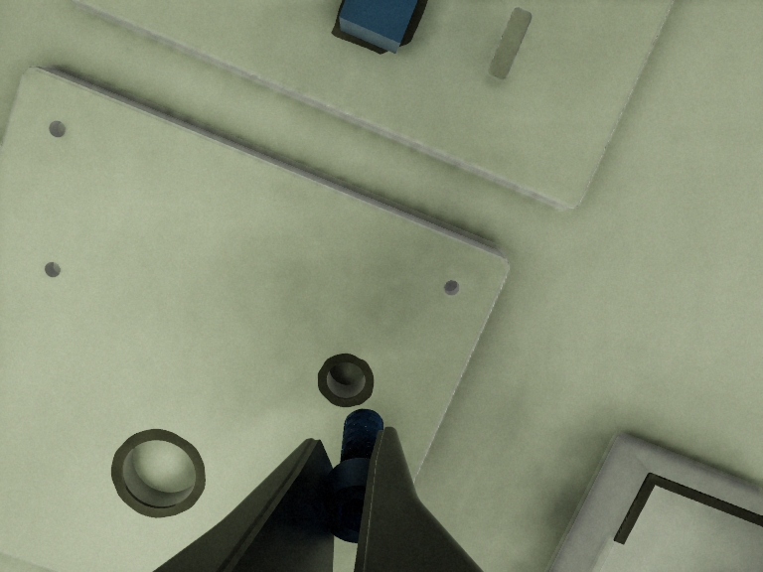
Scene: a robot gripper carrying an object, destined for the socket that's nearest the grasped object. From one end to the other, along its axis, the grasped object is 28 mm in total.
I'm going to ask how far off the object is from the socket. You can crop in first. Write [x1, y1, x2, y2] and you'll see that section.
[210, 340, 430, 560]
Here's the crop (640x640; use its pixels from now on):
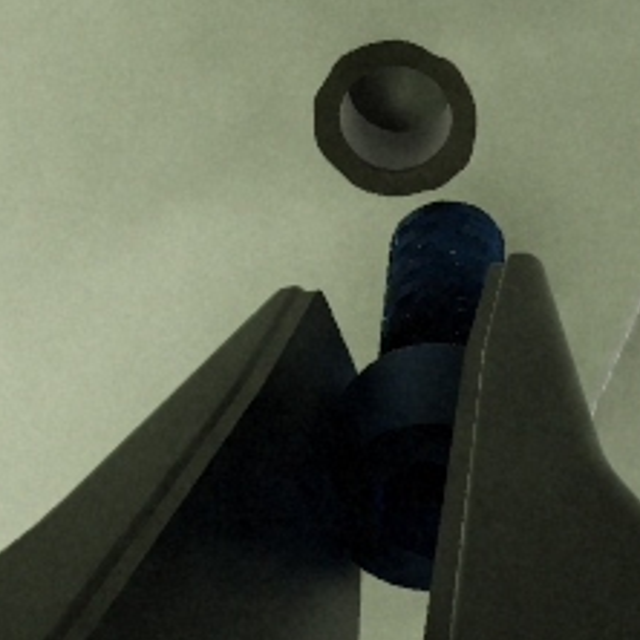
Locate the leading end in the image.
(447, 244)
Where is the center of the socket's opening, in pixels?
(395, 120)
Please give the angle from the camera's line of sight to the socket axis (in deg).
19 degrees
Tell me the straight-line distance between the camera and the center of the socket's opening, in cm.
16.1 cm
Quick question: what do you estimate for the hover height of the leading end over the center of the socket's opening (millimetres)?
12 mm
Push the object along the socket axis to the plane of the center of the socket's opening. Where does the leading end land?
(449, 184)
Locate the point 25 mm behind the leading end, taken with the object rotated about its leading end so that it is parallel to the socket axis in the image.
(440, 406)
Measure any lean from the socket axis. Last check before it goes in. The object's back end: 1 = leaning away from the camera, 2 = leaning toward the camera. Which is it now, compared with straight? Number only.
1
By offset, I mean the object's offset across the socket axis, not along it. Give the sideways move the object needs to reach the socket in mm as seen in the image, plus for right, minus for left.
-5 mm
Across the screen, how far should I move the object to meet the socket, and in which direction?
5 mm to the left
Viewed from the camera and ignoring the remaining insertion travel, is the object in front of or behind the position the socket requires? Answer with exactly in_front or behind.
behind
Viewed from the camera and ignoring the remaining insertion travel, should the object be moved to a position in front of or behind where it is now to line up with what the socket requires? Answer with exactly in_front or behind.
in_front
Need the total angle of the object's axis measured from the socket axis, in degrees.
11 degrees
